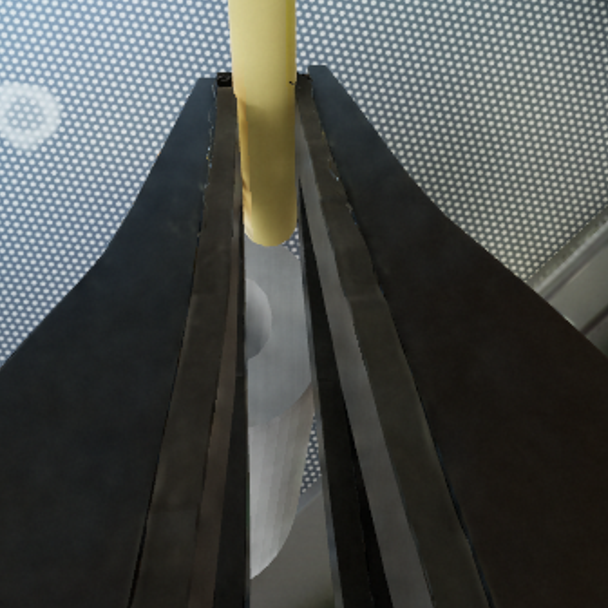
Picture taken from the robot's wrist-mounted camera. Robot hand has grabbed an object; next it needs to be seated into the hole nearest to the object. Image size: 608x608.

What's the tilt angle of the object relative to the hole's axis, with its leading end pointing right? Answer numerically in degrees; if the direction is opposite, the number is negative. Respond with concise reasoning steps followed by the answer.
Leading end at (269, 228)
30 mm back along its center line: (264, 73)
If it were straight, that would be at (286, 70)
The difference has a component of 22.1 px left
At about 7.95 px/mm, that's 22.1 / 7.95 = 2.8 mm
Its rear end leans asin(2.8 / 30) = 5° that way, so its leading end points right
=> 5
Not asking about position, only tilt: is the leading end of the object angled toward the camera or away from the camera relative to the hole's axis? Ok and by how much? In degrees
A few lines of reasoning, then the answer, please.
If it were straight, the object would be seen about 36° from end-on
It's seen about 35° from end-on
Its rear end leans 36 - 35 = 1° toward the camera, so its leading end points away from the camera
=> 1° away
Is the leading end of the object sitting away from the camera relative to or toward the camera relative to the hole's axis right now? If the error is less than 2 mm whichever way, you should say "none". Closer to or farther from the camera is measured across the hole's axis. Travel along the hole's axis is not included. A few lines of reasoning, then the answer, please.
Leading end at (269, 228), hole at (230, 316)
Gap along the axis ≈ 15.7 mm
Pushed straight in, it lands at (262, 296)
Its miss has a component of 23.7 px away from the camera
Scale that way ≈ 6.72 px/mm
Offset = 23.7 / 6.72 = 3.5 mm
=> Away
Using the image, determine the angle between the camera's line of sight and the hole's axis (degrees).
30
